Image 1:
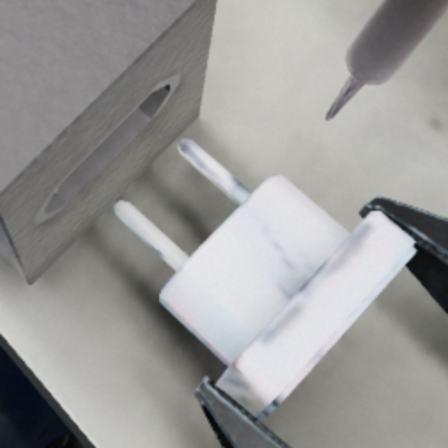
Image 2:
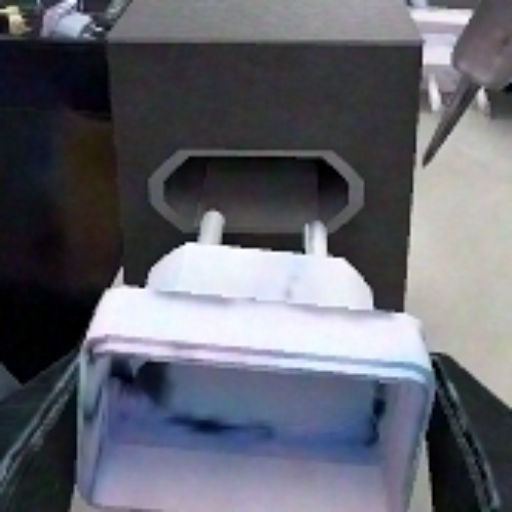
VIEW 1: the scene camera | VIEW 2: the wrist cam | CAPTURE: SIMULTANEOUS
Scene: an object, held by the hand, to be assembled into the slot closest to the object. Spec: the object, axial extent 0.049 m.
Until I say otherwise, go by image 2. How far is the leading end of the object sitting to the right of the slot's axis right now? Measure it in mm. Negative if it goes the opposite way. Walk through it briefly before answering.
Leading end at (264, 220), slot at (256, 192)
Gap along the axis ≈ 9.4 mm
Pushed straight in, it lands at (266, 192)
Its miss has a component of 10.2 px to the right
Scale that way ≈ 5.03 px/mm
Offset = 10.2 / 5.03 = 2.0 mm
So: 2.0
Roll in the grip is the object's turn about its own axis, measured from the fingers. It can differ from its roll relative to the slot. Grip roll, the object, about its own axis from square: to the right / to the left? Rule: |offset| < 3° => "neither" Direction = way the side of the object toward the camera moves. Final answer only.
Right
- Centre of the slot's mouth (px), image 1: (108, 148)
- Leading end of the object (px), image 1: (149, 172)
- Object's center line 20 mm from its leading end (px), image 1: (223, 239)
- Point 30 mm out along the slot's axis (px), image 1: (218, 248)
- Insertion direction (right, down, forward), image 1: [-0.71, -0.65, 0.27]
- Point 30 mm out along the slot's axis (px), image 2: (246, 293)
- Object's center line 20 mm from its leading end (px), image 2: (260, 291)
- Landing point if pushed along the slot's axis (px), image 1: (115, 142)
